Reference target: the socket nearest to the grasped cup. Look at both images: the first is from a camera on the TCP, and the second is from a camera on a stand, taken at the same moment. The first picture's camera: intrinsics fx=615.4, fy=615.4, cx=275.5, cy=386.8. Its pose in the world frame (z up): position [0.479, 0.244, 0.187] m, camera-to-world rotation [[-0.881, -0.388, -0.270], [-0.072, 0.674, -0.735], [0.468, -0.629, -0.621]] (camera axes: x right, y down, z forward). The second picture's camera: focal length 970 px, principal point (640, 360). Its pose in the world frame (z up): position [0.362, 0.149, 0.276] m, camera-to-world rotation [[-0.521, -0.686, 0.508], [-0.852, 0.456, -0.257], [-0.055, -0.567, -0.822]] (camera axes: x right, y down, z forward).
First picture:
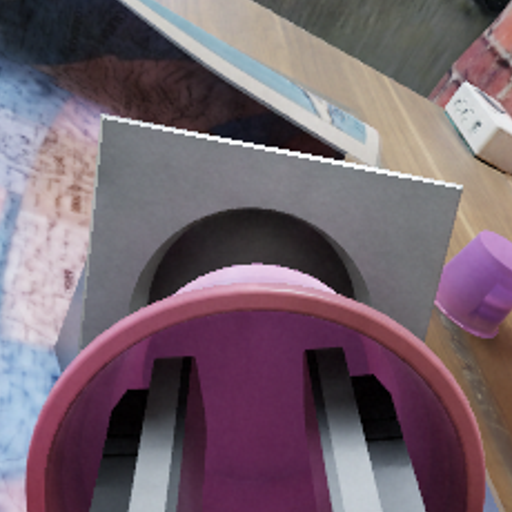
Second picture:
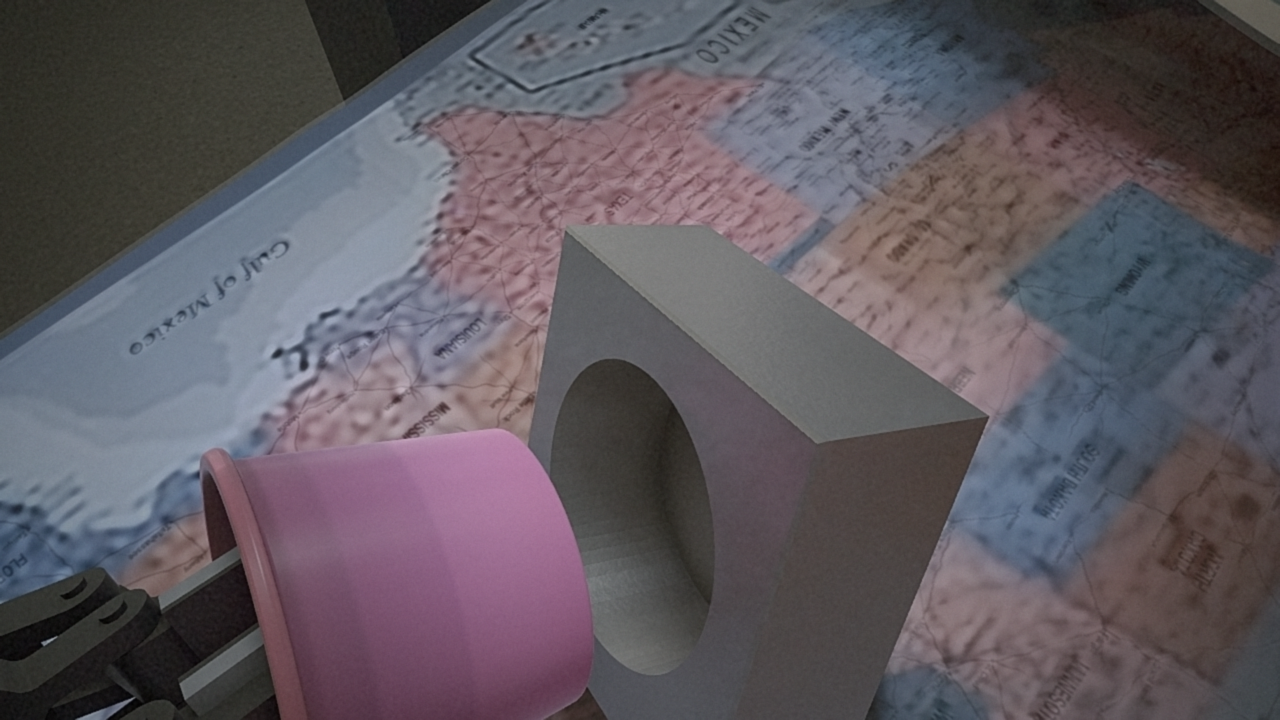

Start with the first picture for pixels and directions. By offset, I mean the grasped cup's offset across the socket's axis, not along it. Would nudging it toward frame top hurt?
No

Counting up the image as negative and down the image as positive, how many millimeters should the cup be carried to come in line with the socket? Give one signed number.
-7 mm

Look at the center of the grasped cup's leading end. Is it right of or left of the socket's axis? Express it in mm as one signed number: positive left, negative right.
-1

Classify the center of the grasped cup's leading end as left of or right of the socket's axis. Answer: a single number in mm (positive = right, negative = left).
1

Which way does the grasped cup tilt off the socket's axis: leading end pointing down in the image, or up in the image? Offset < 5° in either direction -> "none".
Up

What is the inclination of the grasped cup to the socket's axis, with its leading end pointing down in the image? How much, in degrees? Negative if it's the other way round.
-7
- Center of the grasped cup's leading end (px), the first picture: (256, 382)
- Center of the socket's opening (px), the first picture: (251, 336)
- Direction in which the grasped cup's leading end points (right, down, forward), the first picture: [-0.03, -0.39, 0.92]
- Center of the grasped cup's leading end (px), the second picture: (527, 564)
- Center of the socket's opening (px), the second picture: (621, 514)
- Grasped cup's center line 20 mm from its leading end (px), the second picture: (430, 595)
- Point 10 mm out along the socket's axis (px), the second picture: (579, 522)
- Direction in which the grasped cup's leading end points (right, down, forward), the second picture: [0.85, -0.19, 0.49]
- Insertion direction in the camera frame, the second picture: [0.85, -0.07, 0.53]
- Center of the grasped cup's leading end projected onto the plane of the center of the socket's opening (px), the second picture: (620, 545)
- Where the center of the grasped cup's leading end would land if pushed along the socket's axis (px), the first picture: (256, 360)
